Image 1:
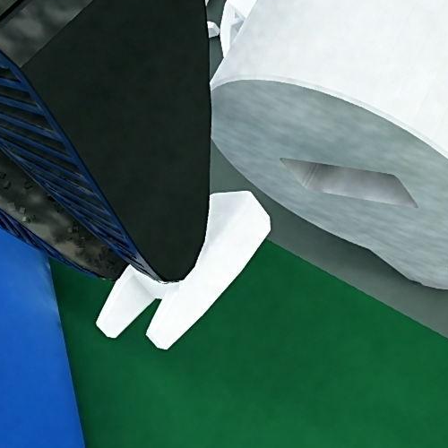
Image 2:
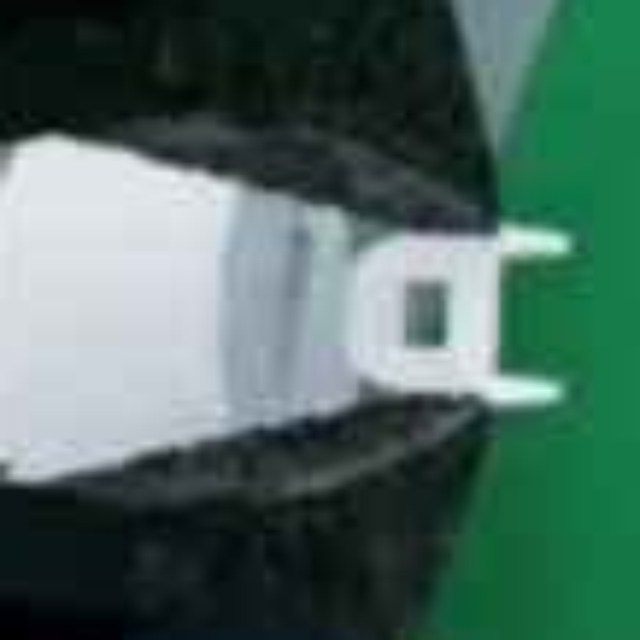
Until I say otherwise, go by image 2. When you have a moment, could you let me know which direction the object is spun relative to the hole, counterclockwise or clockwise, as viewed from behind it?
Counterclockwise
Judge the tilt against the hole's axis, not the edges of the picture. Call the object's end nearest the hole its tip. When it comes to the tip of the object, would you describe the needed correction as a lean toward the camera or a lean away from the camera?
Toward
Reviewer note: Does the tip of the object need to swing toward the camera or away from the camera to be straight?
The tip needs to swing 16° toward the camera.
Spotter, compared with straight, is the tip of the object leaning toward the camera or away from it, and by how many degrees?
Away from the camera, 16°
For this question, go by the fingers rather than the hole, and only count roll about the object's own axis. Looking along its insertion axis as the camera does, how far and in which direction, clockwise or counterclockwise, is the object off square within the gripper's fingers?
It's 2° clockwise off square in the fingers.
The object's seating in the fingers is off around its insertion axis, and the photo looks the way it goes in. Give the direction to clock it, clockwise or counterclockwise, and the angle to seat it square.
counterclockwise, 2°
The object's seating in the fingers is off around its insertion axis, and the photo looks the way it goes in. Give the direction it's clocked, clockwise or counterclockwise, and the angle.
clockwise, 2°
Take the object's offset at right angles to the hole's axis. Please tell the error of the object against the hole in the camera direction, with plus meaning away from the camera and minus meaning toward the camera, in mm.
-16.0 mm
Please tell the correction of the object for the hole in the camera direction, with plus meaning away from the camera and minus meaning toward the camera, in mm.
+16.0 mm
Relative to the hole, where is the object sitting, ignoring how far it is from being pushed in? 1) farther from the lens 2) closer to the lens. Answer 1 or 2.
2
